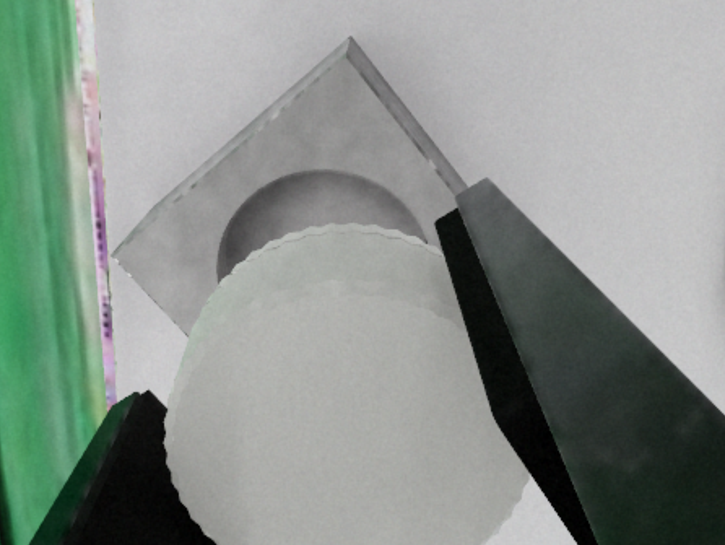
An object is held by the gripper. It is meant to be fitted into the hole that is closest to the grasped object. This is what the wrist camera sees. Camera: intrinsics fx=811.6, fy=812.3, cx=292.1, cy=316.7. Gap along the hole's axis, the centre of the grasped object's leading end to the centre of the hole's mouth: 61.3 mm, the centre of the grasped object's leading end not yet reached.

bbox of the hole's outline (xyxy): [216, 169, 431, 371]
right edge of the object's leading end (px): [502, 386]
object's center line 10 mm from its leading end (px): [346, 413]
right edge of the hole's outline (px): [431, 287]
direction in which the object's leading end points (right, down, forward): [0.06, -0.41, 0.91]
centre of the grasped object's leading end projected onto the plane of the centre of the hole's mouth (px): [355, 223]

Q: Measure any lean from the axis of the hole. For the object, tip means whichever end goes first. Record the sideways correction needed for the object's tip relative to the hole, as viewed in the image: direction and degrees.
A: Right, 2°

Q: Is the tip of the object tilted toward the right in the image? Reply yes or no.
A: no

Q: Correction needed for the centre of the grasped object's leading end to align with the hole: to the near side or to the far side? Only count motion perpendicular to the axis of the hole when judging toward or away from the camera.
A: far side

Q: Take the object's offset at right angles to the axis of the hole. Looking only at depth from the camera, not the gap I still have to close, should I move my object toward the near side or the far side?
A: Toward the far side.
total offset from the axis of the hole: 12.4 mm
